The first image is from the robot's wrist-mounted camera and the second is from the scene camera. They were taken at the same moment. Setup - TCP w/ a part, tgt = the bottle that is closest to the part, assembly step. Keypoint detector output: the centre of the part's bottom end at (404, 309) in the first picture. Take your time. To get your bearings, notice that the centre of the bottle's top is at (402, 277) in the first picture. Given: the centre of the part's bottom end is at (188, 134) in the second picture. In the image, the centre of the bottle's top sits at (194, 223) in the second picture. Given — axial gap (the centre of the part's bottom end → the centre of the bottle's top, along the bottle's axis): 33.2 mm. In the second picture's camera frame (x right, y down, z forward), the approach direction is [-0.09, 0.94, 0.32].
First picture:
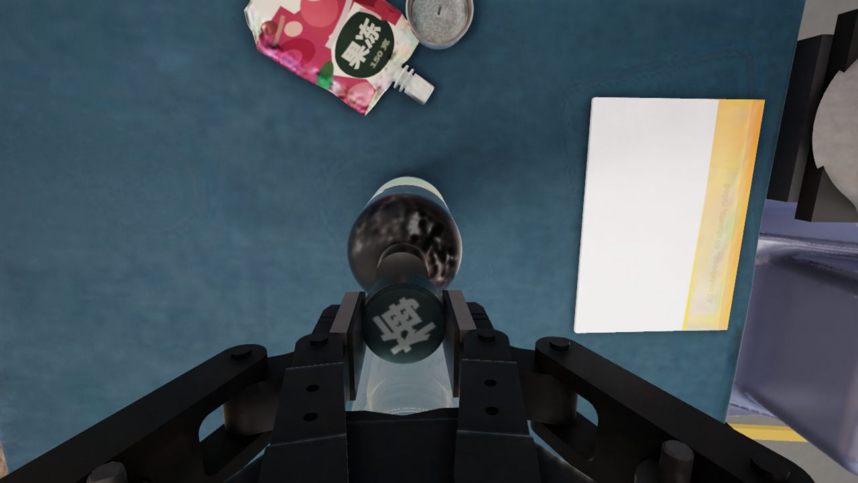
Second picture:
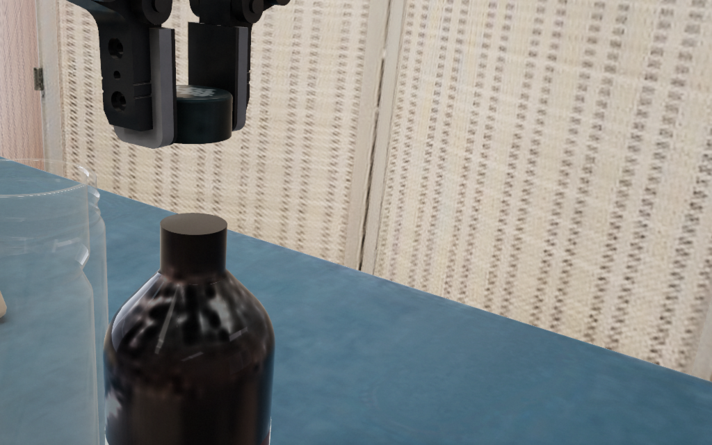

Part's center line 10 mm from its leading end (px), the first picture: (404, 320)
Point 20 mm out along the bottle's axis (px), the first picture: (400, 293)
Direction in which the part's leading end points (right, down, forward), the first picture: [-0.05, -0.23, 0.97]
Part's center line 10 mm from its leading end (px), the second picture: (188, 105)
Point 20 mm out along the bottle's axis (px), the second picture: (194, 170)
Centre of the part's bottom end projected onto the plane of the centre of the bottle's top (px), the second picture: (187, 223)
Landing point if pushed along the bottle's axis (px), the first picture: (405, 281)
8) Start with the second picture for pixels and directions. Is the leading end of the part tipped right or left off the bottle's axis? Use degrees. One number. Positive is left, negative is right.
-1
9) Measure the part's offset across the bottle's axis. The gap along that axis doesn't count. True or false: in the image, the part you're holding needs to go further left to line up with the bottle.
False
